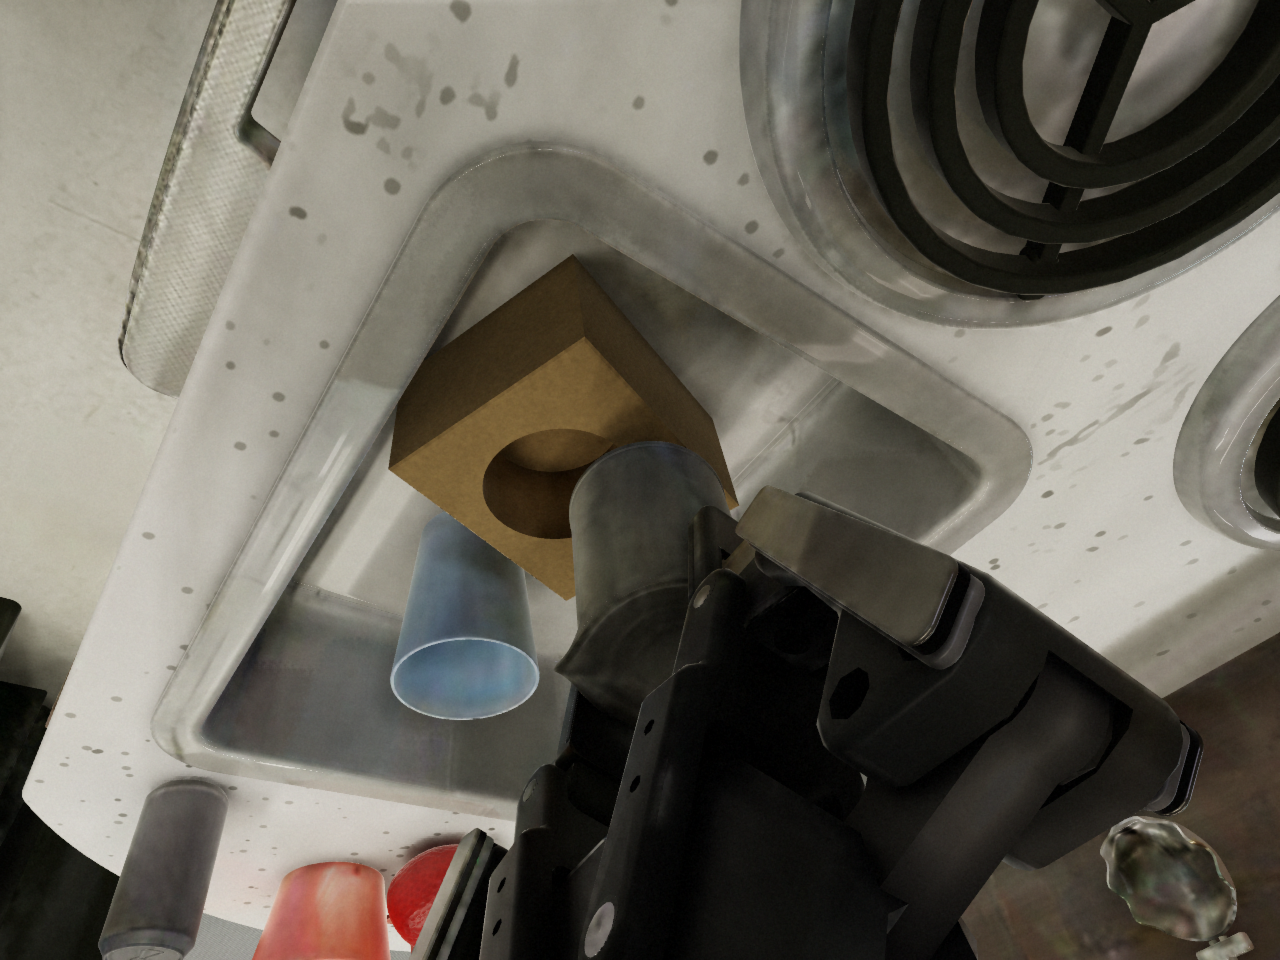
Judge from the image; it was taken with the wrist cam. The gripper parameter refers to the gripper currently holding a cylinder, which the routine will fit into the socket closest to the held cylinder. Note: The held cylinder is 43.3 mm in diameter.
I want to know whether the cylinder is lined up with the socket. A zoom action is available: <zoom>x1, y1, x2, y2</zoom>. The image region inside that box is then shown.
<zoom>320, 180, 890, 750</zoom>
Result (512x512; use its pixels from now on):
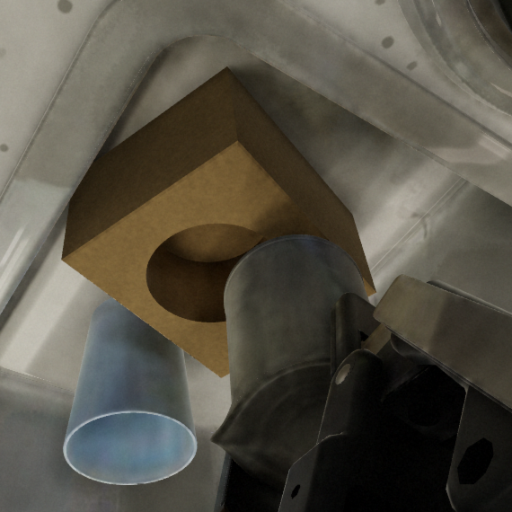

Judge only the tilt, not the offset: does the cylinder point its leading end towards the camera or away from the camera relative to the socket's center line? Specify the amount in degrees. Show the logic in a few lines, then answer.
Leading end at [294, 296]
50 mm back along its center line: [315, 402]
If it were straight, that would be at [320, 434]
The difference has a component of 27.0 px towards the camera
At about 2.28 px/mm, that's 27.0 / 2.28 = 11.8 mm
Its tail end leans asin(11.8 / 50) = 14° that way, so its leading end points away from the camera
Answer: Away, 14°

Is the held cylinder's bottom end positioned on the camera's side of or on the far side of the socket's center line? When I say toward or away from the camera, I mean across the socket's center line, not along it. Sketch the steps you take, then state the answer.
Leading end at [294, 296], socket at [215, 276]
Gap along the axis ≈ 23.0 mm
Pushed straight in, it lands at [284, 247]
Its miss has a component of 19.0 px towards the camera
Scale that way ≈ 2.19 px/mm
Offset = 19.0 / 2.19 = 8.7 mm
Answer: Camera's side
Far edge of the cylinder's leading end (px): [299, 353]
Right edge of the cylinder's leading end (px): [363, 287]
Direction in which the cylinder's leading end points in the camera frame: [-0.10, -0.49, 0.86]
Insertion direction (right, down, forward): [-0.13, -0.68, 0.72]
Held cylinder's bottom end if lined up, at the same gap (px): [219, 326]
